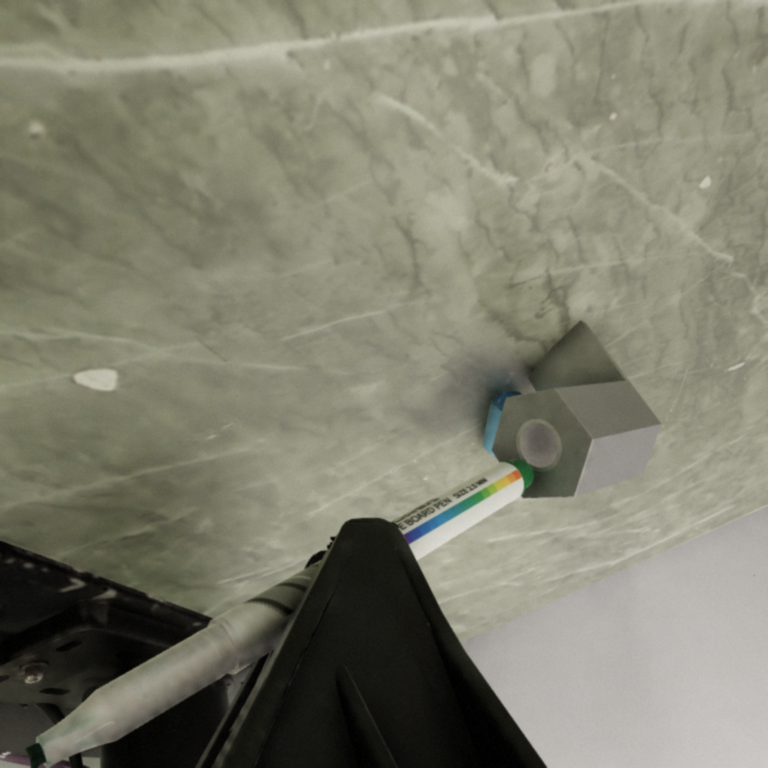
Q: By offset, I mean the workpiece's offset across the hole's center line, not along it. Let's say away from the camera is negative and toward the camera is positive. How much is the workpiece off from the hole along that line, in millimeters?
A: -7.0 mm
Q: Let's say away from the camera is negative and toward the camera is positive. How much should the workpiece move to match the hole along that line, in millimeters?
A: +7.0 mm
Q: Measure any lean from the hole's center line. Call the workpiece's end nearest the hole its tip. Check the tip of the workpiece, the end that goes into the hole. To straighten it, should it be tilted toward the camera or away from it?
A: Toward the camera
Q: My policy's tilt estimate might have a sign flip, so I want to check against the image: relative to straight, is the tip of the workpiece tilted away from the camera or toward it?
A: The tip is tilted away from the camera.
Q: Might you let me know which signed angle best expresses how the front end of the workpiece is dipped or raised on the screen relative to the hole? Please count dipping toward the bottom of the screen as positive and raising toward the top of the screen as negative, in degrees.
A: -9°
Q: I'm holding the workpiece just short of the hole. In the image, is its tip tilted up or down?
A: Up
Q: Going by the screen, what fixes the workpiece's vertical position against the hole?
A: Bring it higher
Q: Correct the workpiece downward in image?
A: No
